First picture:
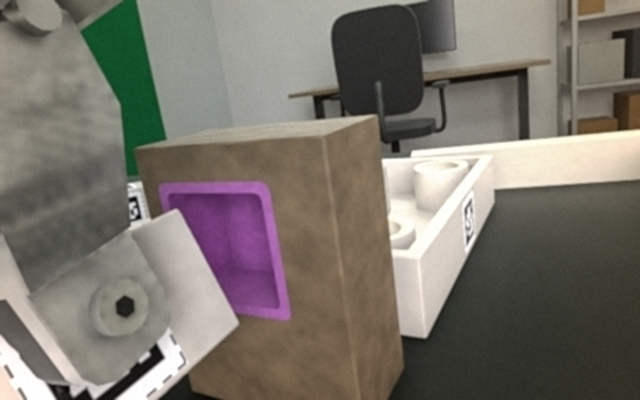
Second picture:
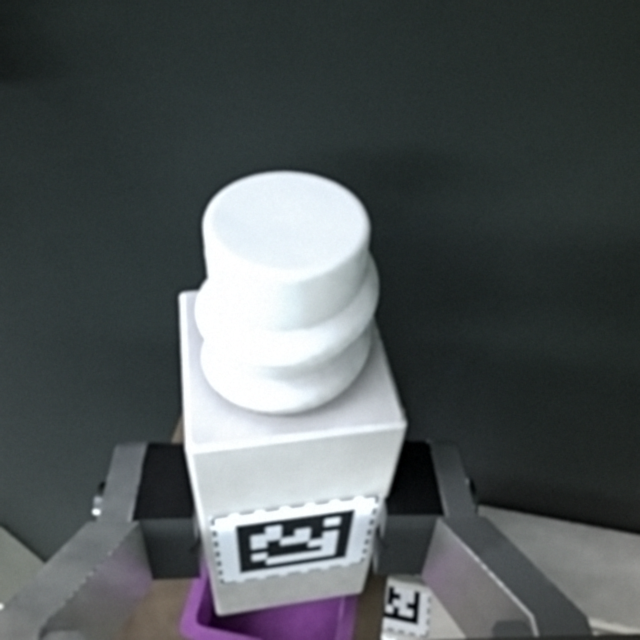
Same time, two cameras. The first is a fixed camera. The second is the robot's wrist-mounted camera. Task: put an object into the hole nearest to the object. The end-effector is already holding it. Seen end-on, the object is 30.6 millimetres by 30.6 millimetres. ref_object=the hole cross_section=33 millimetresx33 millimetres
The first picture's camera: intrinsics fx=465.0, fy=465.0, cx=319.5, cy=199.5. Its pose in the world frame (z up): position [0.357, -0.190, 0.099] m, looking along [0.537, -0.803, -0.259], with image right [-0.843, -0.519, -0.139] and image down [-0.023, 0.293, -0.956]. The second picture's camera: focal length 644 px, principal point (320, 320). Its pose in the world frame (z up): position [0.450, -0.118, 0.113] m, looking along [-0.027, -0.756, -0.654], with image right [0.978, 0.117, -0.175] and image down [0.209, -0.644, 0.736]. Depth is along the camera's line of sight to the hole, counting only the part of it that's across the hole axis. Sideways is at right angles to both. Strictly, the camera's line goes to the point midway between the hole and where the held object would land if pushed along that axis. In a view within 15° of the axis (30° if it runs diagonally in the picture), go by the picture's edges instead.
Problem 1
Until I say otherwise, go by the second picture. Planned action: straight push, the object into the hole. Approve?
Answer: No. Twist the object 20 degrees clockwise, as seen from its tail end. Then slide it straight in.
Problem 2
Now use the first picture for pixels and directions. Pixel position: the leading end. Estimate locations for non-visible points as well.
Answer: (171, 281)
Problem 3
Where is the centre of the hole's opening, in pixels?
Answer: (222, 250)
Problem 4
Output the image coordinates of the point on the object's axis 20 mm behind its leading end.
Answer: (101, 326)
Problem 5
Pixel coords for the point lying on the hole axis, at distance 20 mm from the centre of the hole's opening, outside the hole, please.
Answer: (168, 281)
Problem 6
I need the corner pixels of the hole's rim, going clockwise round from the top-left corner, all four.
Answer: (166, 192), (260, 192), (281, 310), (190, 297)
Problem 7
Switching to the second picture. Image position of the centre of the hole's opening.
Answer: (279, 567)
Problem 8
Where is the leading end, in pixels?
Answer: (281, 534)
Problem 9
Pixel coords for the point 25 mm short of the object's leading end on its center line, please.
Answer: (282, 477)
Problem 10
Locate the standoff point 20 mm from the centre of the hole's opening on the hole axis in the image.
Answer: (280, 534)
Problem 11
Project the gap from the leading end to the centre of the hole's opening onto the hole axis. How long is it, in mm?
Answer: 19.2 mm
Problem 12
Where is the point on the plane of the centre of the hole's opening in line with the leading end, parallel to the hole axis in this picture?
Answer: (280, 566)
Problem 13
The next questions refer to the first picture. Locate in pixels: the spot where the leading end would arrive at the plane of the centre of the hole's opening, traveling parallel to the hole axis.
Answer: (222, 250)
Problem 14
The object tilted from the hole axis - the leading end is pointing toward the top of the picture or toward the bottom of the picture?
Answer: Up
